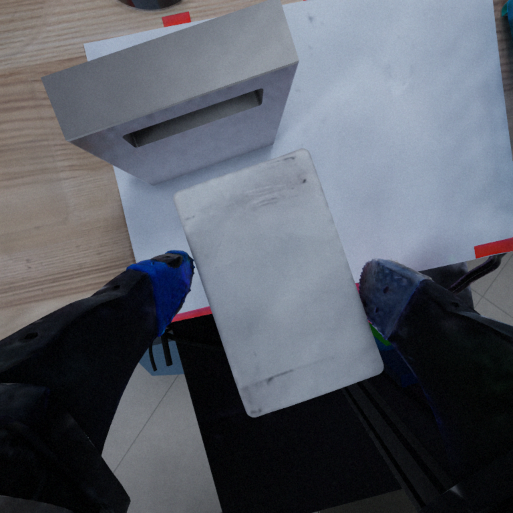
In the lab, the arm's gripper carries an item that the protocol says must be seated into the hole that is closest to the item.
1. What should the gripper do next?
Tilt the item's tail end 5 deg away from the camera, pivoting on its leading end. Shift the item 10.9 mm left and 5.3 mm away from the camera. Then guide it straight in.
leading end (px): x=240, y=172
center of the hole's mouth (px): x=195, y=119
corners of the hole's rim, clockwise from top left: x=120, y=136, x=263, y=87, x=261, y=104, x=135, y=148
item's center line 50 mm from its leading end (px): x=276, y=279
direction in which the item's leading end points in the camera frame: [-0.33, -0.95, 0.00]
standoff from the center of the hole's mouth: 29.9 mm
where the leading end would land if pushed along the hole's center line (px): x=217, y=105
